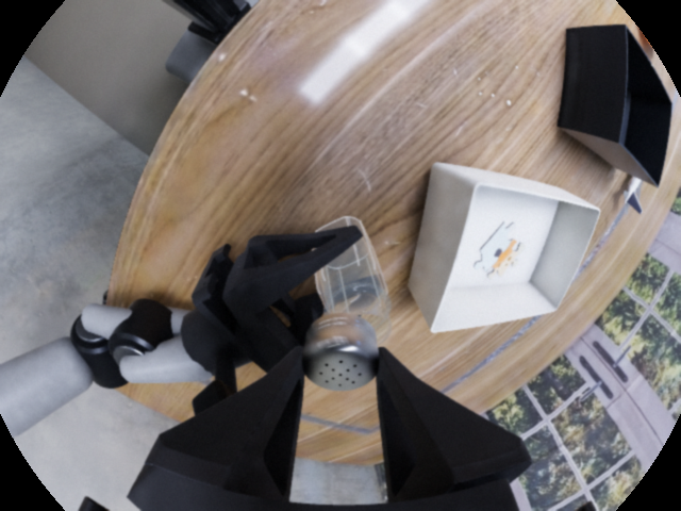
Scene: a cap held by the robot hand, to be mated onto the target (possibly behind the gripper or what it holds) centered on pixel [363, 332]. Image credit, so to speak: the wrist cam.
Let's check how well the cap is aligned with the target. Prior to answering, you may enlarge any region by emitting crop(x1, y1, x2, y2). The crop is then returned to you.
crop(240, 290, 410, 460)
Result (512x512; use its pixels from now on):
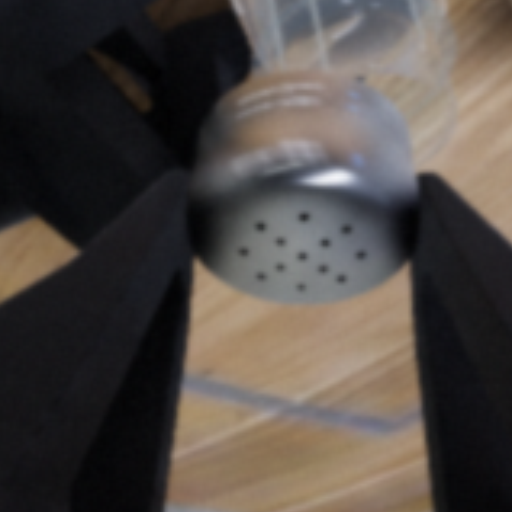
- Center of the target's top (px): [370, 128]
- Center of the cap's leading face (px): [304, 151]
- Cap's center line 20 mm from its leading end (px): [303, 249]
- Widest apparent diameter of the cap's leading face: 212 px
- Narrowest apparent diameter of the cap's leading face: 150 px
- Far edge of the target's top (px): [378, 182]
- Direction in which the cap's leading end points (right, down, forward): [0.01, -0.43, 0.90]
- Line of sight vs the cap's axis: 44°
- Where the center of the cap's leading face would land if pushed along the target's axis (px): [301, 126]
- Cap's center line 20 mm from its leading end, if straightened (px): [319, 256]

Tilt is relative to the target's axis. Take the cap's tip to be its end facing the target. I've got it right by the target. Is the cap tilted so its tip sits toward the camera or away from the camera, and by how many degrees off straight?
Tip away from the camera, 6°

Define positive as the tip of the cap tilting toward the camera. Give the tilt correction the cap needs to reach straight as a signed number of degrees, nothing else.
6

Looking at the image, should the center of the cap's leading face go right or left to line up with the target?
Right

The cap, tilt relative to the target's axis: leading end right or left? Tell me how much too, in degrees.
Right, 6°

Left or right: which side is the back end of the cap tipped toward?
Left

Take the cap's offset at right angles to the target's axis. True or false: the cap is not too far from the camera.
True

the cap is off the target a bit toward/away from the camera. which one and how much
toward, 3.6 mm
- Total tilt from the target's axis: 8°
